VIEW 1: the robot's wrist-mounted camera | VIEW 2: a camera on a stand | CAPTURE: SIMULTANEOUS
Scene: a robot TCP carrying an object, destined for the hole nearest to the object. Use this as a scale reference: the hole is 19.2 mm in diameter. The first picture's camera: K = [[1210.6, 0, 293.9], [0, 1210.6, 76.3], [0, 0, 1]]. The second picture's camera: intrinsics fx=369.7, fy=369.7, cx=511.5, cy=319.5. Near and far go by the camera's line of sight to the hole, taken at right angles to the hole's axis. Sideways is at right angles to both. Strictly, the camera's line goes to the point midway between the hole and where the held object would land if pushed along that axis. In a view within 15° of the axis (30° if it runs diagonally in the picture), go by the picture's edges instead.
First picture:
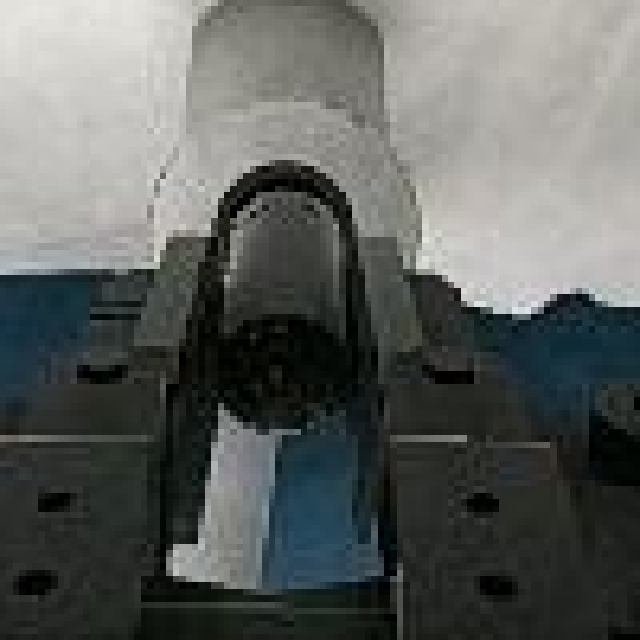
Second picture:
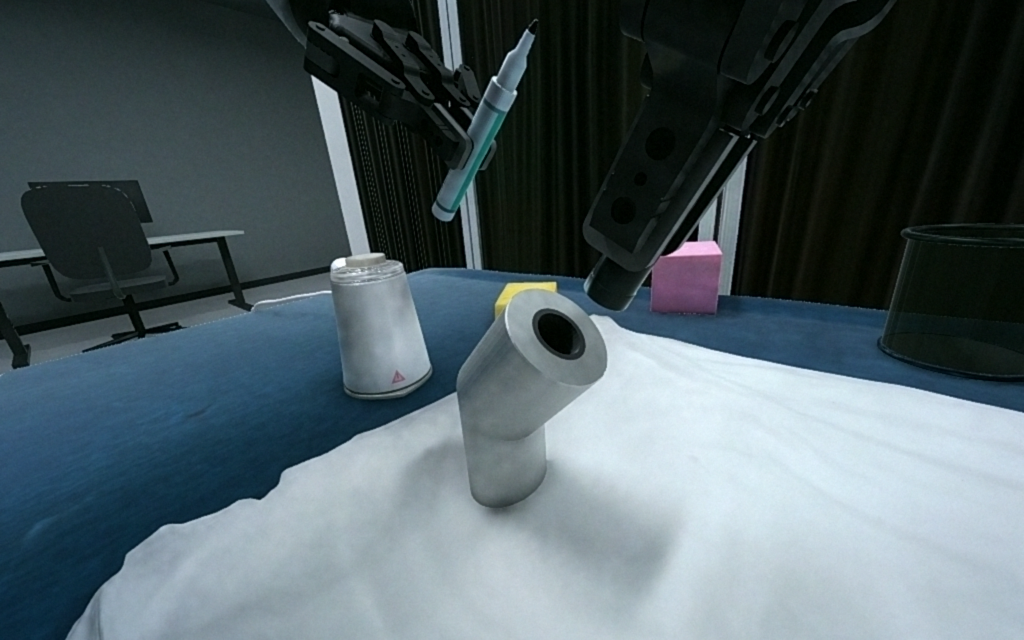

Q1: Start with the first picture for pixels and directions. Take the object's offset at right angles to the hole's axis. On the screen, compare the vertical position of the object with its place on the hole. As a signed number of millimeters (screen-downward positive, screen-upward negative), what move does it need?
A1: +2.5 mm
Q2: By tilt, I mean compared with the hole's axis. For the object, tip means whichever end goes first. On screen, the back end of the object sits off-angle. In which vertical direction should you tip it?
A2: Up
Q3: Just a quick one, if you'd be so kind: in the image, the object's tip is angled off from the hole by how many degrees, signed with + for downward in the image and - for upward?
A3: -11°
